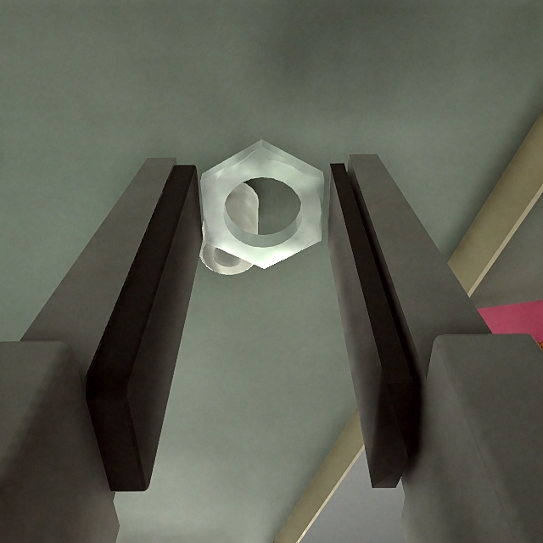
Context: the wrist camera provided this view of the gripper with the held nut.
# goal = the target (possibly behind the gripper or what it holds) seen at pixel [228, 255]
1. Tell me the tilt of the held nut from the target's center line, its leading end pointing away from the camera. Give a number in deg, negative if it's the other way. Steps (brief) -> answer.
If it were straight, the held nut would be seen about 34° from end-on
It's seen about 28° from end-on
Its tail end leans 34 - 28 = 6° closer to the camera, so its leading end points farther from the camera
Answer: +6
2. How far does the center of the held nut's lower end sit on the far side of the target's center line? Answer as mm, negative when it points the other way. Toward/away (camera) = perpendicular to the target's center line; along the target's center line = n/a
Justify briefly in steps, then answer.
Leading end at (263, 202), target at (228, 255)
Gap along the axis ≈ 11.1 mm
Pushed straight on, it lands at (263, 163)
Its miss has a component of 93.2 px closer to the camera
Scale that way ≈ 4.67 px/mm
Offset = 93.2 / 4.67 = 20.0 mm
Answer: -20.0
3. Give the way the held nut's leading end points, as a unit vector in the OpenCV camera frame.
[-0.01, -0.57, 0.82]
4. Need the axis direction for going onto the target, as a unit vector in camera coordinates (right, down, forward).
[-0.01, -0.66, 0.75]
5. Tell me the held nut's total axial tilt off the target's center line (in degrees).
7
